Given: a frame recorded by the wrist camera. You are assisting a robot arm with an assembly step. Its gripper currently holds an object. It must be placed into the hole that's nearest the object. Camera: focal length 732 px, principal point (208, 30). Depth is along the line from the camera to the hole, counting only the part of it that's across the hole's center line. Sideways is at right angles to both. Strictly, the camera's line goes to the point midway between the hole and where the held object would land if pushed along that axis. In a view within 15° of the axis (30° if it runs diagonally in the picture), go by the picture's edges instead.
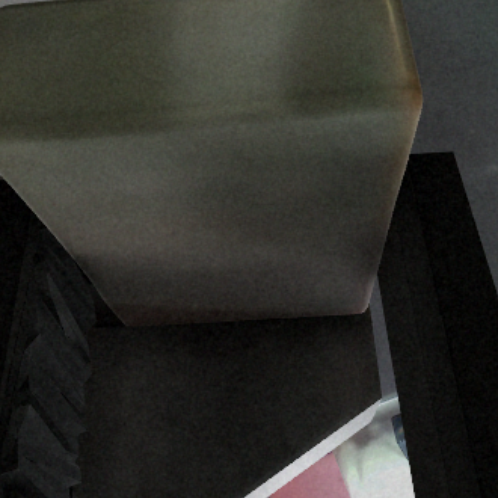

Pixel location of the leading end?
(240, 275)
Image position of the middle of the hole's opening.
(163, 276)
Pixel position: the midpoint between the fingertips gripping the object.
(227, 220)
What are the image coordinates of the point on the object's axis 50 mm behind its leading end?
(214, 172)
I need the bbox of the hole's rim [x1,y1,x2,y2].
[41, 225, 286, 329]
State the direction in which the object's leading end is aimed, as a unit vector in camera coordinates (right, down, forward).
[0.11, 0.56, 0.82]
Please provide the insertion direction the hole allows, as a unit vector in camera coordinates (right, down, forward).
[0.11, 0.58, 0.81]
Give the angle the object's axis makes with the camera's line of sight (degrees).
16 degrees
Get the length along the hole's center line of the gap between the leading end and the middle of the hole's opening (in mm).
1 mm
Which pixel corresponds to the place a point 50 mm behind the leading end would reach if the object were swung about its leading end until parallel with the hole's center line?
(213, 168)
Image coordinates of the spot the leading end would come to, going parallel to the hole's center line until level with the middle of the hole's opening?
(240, 276)
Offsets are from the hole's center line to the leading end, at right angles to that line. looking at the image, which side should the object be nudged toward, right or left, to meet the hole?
left
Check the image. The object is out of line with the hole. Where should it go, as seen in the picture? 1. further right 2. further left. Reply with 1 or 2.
2
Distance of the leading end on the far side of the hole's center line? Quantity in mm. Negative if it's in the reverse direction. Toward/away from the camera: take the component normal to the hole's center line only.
-6
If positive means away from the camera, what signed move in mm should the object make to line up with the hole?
+6 mm
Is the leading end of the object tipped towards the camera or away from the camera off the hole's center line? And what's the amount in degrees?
away, 1 degree
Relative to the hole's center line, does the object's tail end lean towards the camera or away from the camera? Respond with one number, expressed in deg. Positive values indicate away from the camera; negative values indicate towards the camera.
-1
